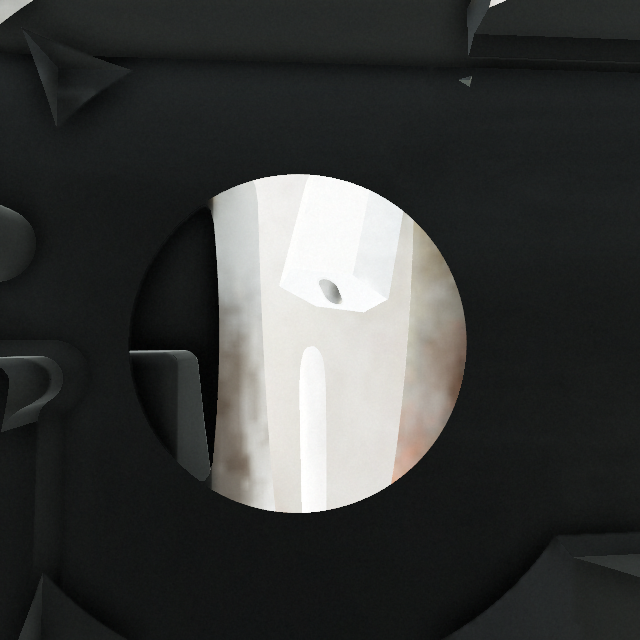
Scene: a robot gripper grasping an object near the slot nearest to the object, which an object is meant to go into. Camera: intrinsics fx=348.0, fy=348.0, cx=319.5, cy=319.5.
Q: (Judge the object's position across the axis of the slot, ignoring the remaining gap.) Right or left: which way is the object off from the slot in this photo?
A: It's off to the left.
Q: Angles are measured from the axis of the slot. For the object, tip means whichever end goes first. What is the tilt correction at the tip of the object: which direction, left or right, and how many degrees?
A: Right, 13°
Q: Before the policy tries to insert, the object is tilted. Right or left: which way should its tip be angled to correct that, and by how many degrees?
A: Right, 13 degrees
